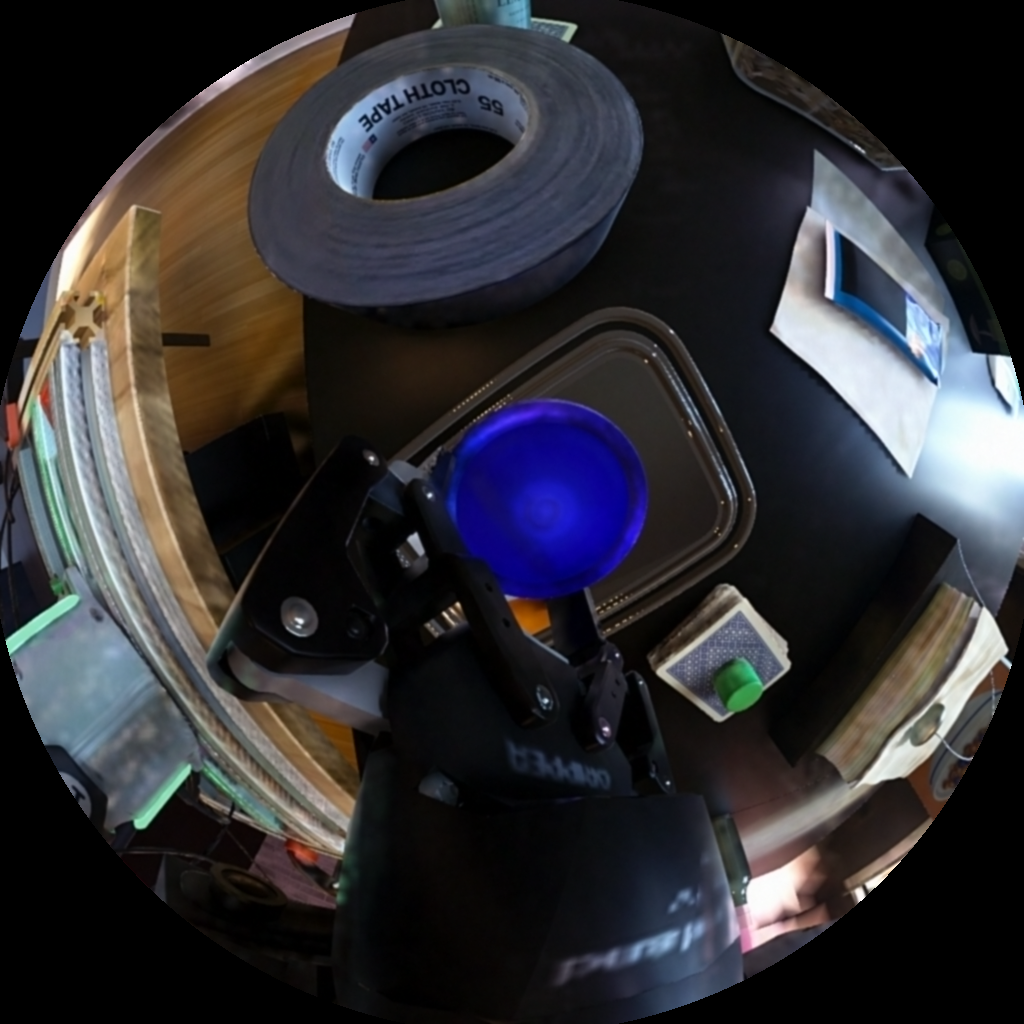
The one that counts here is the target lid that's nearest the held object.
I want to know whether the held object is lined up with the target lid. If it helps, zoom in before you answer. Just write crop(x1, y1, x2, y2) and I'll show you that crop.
crop(230, 140, 810, 720)
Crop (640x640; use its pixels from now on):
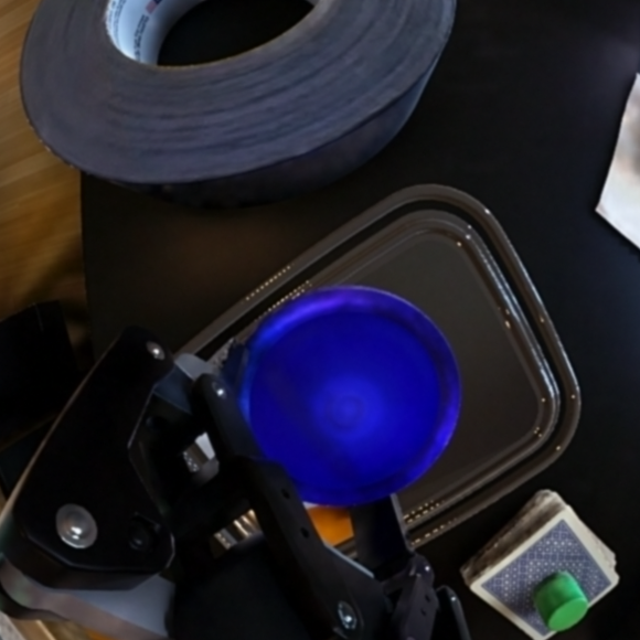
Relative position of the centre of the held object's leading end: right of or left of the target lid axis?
left
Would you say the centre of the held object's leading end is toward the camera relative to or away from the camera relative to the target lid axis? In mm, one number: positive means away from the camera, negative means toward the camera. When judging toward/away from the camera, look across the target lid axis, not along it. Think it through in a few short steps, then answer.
Leading end at [345, 403], target lid at [361, 422]
Gap along the axis ≈ 11.7 mm
Pushed straight on, it lands at [344, 395]
Its miss has a component of 29.3 px toward the camera
Scale that way ≈ 2.32 px/mm
Offset = 29.3 / 2.32 = 12.6 mm
Answer: -12.6
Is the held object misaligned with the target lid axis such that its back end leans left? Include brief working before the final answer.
Leading end at [345, 403]
10 mm back along its center line: [349, 415]
If it were straight, that would be at [346, 412]
The difference has a component of 2.8 px right
At about 2.83 px/mm, that's 2.8 / 2.83 = 1.0 mm
Its back end leans asin(1.0 / 10) = 6° that way, so its leading end points left
Answer: no
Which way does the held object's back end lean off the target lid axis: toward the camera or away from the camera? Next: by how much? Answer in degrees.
away, 7°
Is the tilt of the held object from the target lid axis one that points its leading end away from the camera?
no
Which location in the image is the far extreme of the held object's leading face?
[356, 496]
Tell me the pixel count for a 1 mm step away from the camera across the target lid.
2.3
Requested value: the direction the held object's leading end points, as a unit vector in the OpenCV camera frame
[-0.06, -0.42, 0.91]
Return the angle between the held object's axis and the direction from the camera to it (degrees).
25°
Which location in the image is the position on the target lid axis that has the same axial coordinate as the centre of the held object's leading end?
[363, 432]
